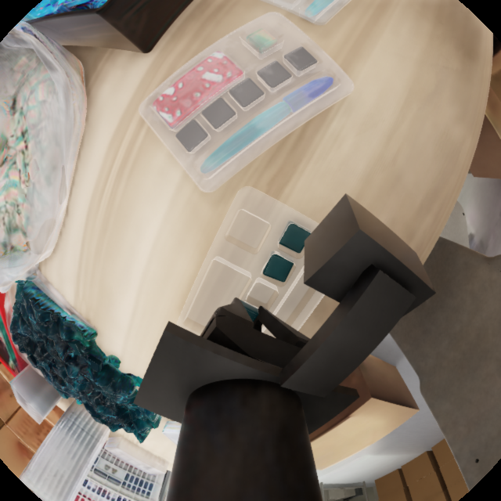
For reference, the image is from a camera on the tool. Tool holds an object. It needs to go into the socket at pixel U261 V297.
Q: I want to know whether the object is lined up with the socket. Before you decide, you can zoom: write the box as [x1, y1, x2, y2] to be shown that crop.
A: [180, 270, 310, 400]
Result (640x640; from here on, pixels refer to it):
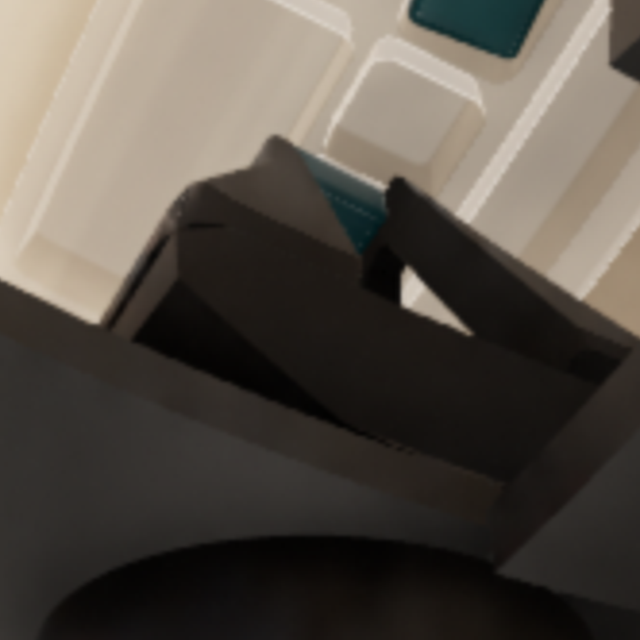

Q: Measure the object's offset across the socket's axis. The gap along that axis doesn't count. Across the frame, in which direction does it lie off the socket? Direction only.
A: left

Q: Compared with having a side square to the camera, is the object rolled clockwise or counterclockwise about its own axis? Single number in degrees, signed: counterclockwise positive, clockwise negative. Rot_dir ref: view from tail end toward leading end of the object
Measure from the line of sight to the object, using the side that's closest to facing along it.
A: -26.9

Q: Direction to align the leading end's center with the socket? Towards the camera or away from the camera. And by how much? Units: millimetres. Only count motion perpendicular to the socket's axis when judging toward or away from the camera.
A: 15 mm towards

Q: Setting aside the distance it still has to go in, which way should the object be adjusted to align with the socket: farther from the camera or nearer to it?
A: Nearer

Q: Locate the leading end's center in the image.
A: (309, 205)

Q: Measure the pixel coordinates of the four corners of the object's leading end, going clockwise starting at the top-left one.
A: (287, 137), (389, 189), (330, 269), (231, 221)

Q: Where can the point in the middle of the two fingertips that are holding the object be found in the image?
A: (322, 185)

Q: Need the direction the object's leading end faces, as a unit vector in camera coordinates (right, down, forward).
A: [0.00, -0.29, 0.96]

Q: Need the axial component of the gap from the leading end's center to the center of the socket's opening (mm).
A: 4

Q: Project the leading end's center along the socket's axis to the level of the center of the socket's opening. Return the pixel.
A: (311, 195)
